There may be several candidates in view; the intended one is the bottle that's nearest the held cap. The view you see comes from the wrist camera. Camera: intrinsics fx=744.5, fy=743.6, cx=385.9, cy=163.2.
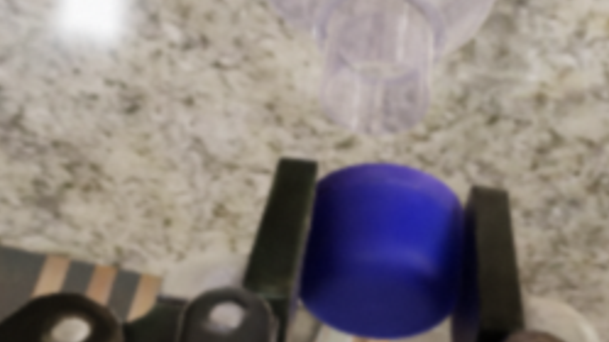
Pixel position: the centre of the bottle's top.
[374, 98]
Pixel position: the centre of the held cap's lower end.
[384, 214]
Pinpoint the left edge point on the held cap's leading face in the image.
[305, 206]
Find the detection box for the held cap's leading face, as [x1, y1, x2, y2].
[305, 162, 464, 259]
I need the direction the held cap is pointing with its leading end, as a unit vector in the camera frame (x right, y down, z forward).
[0.08, -0.75, 0.65]
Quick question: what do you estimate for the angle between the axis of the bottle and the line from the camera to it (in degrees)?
45
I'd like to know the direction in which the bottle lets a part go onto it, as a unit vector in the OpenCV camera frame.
[0.06, -0.76, 0.65]
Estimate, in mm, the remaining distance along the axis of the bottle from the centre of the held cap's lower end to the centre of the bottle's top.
33.6 mm
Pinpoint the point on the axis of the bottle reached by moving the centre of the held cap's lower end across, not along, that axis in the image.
[362, 219]
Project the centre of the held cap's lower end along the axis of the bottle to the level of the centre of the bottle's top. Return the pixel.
[393, 92]
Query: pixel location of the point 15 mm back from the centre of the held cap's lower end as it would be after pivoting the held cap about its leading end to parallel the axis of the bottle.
[379, 281]
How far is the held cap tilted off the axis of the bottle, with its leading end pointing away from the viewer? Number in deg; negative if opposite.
+1
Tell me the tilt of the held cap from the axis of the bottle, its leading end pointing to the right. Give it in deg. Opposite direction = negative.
+1
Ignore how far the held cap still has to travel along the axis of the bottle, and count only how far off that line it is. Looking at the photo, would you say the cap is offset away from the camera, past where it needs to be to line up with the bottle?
No
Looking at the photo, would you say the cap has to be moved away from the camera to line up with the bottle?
Yes
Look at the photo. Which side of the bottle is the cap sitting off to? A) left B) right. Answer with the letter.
B
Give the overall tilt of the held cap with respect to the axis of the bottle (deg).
1
